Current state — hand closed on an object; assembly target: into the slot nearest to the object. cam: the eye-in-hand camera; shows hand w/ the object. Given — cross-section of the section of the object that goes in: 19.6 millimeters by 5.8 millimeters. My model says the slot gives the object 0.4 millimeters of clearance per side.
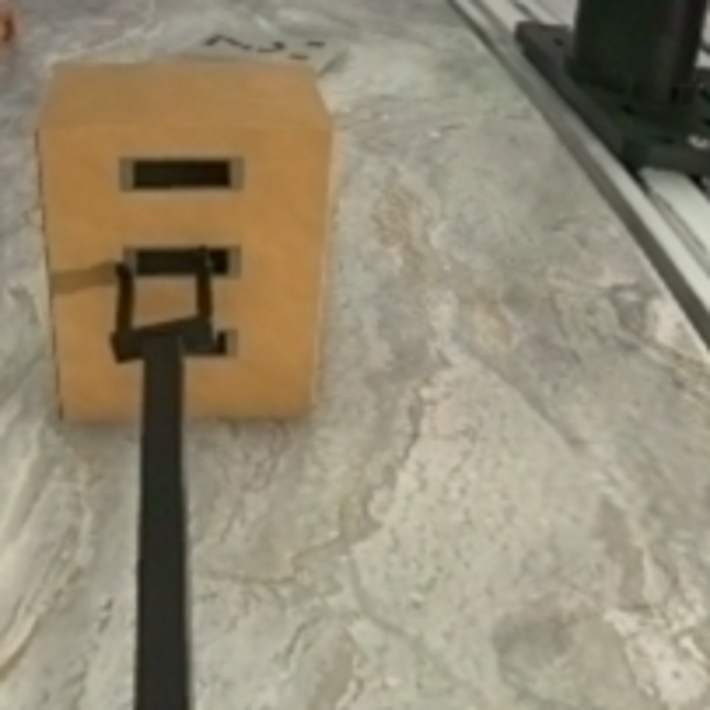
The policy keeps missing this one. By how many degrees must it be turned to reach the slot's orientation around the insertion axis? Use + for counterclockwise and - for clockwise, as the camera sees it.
-12°
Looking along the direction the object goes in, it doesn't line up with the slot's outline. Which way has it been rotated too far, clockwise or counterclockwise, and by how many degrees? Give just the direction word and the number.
counterclockwise 12
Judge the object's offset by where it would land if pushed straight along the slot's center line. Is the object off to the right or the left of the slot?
It's off to the left.
